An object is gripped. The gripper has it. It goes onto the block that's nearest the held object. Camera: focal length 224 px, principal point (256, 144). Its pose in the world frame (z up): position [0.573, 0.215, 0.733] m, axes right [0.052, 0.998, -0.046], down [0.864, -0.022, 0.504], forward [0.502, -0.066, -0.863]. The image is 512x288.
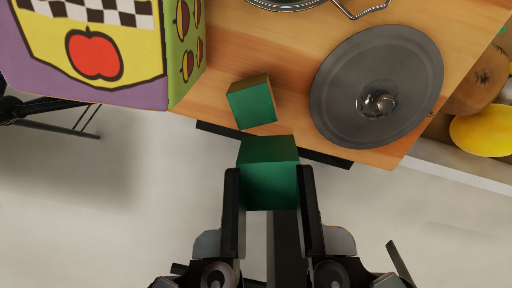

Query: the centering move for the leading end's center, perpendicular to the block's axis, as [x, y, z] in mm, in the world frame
[-18.1, -11.2, 0.0]

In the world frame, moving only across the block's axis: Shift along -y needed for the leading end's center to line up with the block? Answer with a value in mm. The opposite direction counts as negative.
11.2

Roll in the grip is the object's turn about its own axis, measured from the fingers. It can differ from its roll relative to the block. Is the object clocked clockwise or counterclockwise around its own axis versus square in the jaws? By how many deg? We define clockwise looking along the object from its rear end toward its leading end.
0°

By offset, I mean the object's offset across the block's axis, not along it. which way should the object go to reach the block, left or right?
left

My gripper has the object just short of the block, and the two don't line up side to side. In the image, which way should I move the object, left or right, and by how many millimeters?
Left, 13.0 mm

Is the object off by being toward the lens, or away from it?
Away from the lens, 16.9 mm.

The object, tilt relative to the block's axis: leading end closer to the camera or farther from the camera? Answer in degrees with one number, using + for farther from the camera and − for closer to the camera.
4

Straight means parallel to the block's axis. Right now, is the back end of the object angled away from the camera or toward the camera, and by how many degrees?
Toward the camera, 4 degrees

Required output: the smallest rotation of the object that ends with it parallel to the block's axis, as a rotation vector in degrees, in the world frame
[0, 4, 0]

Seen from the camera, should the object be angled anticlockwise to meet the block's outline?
Yes
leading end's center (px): (269, 157)
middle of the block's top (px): (252, 108)
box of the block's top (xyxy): [225, 81, 278, 131]
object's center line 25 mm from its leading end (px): (269, 182)
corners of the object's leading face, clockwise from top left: (242, 136), (293, 133), (294, 176), (247, 178)
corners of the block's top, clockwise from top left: (225, 93), (266, 81), (278, 121), (239, 131)
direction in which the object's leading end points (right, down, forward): [0.05, -0.45, 0.89]
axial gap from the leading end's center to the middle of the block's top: 34.9 mm
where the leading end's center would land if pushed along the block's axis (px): (269, 130)
